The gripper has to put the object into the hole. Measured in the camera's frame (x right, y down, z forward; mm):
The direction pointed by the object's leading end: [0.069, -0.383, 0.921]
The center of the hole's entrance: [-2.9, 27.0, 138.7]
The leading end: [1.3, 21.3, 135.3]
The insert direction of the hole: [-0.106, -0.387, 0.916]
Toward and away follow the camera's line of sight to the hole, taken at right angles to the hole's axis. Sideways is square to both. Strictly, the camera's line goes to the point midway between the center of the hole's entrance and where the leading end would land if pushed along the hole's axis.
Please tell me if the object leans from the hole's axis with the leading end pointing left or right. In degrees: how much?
9.9° right
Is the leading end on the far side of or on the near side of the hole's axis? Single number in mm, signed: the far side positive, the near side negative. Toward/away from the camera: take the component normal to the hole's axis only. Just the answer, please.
-5.8
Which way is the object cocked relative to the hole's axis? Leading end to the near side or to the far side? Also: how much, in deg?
1.9° to the far side
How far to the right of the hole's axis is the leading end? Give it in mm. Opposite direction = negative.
5.0
